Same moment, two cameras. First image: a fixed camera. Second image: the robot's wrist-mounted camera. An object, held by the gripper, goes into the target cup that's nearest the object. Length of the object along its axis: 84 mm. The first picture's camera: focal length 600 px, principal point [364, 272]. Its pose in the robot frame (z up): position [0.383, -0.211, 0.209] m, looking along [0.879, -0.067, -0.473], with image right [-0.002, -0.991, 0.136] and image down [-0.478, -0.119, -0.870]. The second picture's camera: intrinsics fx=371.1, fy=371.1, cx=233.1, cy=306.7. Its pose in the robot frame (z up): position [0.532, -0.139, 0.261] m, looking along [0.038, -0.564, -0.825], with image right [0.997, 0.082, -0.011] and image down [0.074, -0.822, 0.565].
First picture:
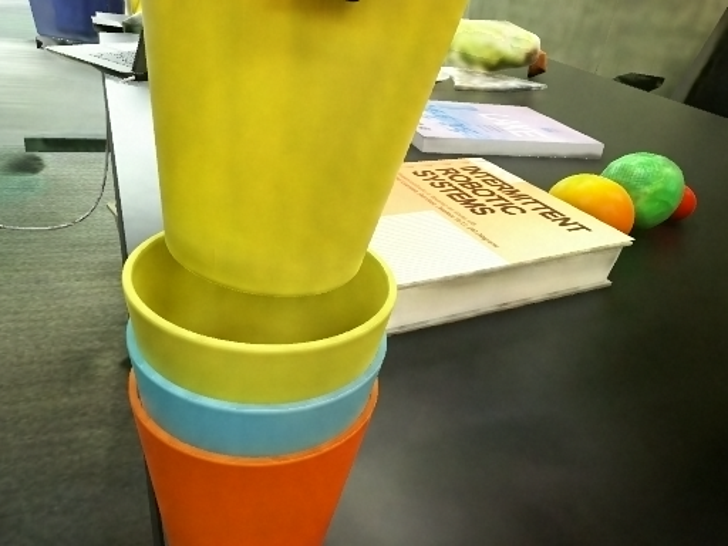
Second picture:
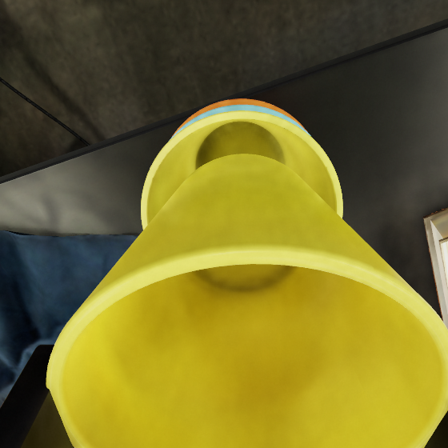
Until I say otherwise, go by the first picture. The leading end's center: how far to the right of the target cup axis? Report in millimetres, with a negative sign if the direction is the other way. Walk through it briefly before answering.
Leading end at [265, 248], target cup at [265, 269]
Gap along the axis ≈ 6.7 mm
Pushed straight in, it lands at [264, 269]
Its miss has a component of 1.3 px left
Scale that way ≈ 3.43 px/mm
Offset = 1.3 / 3.43 = 0.4 mm
Answer: -0.4

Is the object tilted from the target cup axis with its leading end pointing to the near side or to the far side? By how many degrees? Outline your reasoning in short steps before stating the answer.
Leading end at [265, 248]
50 mm back along its center line: [291, 73]
If it were straight, that would be at [277, 71]
The difference has a component of 0.2 px to the far side
At about 0.79 px/mm, that's 0.2 / 0.79 = 0.3 mm
Its tail end leans asin(0.3 / 50) = 0° that way
Answer: 0 deg
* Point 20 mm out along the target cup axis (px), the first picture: [269, 207]
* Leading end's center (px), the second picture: [242, 229]
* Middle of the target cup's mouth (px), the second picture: [241, 223]
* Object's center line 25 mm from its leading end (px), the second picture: [244, 264]
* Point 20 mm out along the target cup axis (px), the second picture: [241, 245]
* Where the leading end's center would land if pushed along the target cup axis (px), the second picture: [242, 222]

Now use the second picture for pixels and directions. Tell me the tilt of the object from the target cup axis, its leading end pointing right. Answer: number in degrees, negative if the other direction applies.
0
